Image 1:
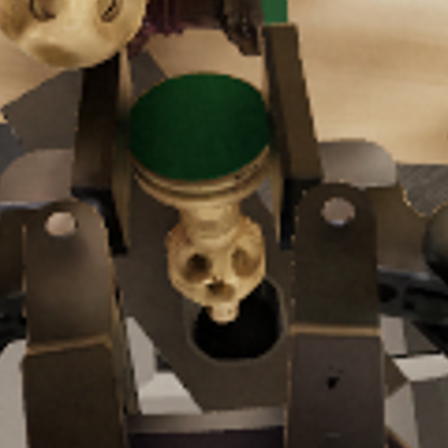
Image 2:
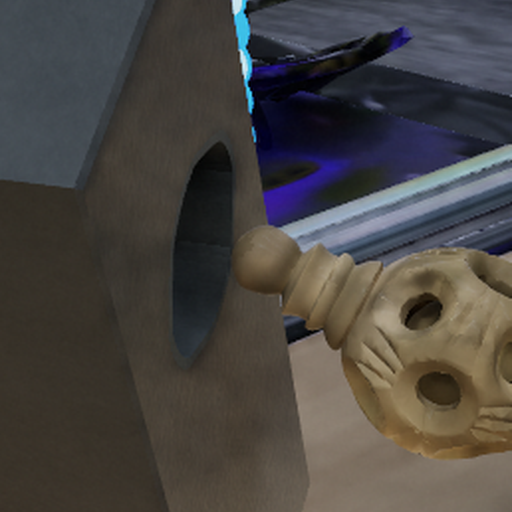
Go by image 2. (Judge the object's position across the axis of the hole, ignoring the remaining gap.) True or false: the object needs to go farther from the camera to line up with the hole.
False
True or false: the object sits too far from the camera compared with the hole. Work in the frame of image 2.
True
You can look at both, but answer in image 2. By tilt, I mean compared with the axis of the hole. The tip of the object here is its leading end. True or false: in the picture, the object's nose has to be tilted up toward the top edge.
False
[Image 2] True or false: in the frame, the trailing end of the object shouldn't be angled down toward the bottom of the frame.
True
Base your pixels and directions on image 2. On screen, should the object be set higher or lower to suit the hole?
lower
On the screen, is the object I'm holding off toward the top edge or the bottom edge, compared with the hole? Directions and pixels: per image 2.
top
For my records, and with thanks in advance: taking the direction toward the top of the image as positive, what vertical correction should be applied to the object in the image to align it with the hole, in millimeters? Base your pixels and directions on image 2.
-0.8 mm
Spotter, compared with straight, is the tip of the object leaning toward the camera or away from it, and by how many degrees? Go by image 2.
Toward the camera, 10°
